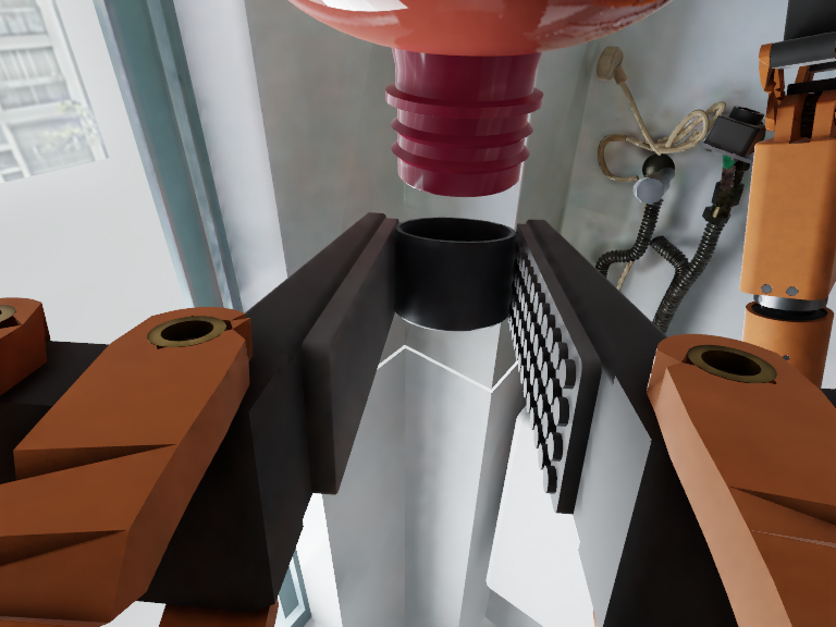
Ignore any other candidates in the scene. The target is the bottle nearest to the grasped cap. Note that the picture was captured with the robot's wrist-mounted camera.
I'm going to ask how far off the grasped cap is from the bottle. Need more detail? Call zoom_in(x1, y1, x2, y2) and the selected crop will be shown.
zoom_in(320, 140, 570, 390)
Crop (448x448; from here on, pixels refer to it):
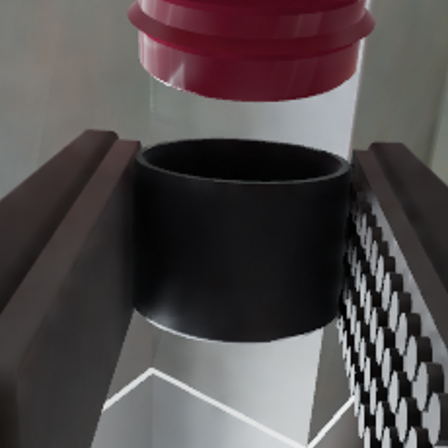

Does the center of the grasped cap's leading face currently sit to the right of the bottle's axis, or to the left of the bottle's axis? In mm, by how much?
right, 0.1 mm

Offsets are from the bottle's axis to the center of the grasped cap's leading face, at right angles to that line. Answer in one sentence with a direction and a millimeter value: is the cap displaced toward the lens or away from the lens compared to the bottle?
It is displaced 7.0 mm away from the lens.

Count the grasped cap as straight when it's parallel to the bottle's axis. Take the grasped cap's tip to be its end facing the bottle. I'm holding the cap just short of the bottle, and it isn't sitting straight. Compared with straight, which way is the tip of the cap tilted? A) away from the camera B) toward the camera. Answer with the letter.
A

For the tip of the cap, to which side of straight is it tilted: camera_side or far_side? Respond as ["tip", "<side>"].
["tip", "far_side"]

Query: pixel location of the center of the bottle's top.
[247, 63]

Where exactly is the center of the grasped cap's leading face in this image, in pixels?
[241, 158]

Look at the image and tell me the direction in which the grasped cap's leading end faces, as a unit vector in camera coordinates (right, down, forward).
[0.03, -0.93, -0.37]

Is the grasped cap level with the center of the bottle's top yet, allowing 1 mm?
no

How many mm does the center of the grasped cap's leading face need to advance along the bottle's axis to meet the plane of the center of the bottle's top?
13.7 mm

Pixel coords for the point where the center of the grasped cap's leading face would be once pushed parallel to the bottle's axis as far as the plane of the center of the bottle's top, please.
[249, 42]

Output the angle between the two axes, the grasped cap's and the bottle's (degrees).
13°
